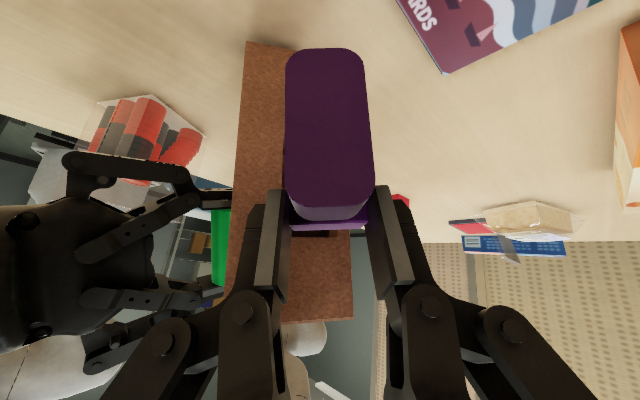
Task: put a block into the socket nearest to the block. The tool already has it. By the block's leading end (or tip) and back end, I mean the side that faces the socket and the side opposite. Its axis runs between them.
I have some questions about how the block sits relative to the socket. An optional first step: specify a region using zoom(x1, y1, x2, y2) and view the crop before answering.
zoom(230, 90, 430, 290)
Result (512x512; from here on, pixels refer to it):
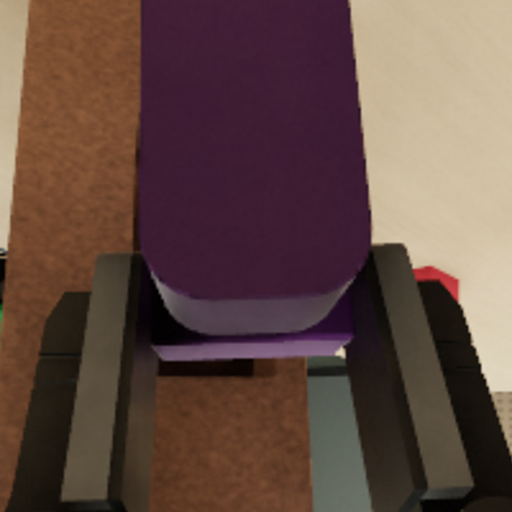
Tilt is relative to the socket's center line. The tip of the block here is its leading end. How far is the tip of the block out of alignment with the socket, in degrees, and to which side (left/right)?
14 degrees, right
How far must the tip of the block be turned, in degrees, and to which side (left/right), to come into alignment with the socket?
14 degrees, left
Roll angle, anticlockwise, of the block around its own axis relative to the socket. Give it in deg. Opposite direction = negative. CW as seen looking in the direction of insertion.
+1
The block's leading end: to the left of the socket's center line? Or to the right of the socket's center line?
Right
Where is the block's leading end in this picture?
[242, 199]
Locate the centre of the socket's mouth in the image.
[204, 240]
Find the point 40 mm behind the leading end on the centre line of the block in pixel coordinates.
[248, 76]
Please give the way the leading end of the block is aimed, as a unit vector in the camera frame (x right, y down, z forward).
[0.00, 0.27, 0.96]
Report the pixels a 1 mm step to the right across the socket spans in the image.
4.2
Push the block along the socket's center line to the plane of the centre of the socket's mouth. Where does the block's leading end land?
[213, 241]
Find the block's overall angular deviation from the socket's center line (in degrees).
14 degrees
